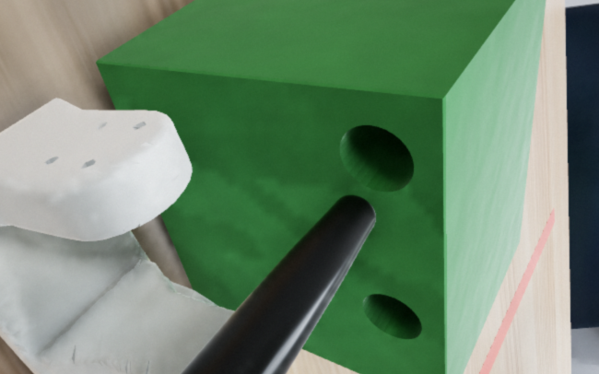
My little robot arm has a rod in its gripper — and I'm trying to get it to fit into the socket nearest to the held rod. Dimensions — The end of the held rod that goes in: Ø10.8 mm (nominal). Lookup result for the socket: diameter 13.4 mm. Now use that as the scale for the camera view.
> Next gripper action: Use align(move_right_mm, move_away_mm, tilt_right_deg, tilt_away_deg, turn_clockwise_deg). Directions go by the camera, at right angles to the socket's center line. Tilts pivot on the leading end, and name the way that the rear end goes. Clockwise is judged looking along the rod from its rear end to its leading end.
align(-2.7, -3.9, 0, -1, 0)
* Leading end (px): (360, 206)
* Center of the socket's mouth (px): (375, 159)
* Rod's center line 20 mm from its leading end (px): (297, 290)
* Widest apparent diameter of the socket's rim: 80 px
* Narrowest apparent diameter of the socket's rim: 59 px
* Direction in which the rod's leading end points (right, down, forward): [0.56, -0.60, 0.56]
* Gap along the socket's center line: 6.8 mm
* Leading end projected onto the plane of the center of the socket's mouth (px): (378, 182)
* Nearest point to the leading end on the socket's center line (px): (357, 183)
